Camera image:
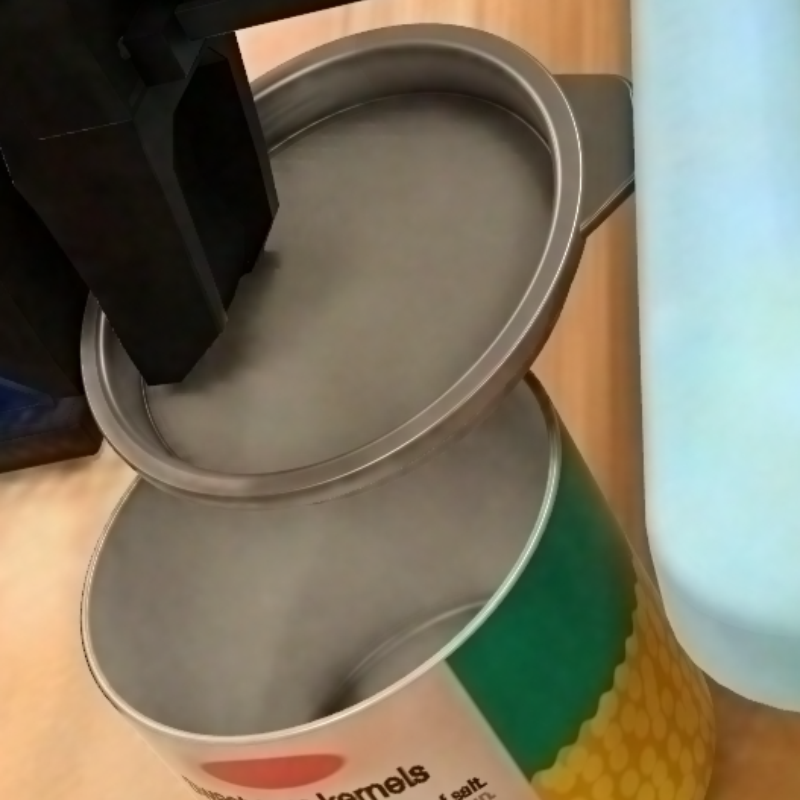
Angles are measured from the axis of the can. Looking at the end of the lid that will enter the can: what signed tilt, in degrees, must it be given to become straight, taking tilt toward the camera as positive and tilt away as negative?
8°
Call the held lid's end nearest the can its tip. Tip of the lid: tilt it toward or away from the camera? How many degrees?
Toward, 8°
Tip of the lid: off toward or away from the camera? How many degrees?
Away, 8°
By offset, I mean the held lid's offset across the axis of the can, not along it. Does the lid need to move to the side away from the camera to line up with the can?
No
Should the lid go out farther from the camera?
No
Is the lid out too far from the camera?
Yes
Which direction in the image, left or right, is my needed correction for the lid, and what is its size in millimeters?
Left, 18.1 mm
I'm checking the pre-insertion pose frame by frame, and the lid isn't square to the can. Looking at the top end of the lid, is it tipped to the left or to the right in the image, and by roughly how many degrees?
To the left, about 6°
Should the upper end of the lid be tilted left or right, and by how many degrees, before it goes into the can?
Right, 6 degrees
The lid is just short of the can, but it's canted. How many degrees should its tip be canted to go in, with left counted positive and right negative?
+6°
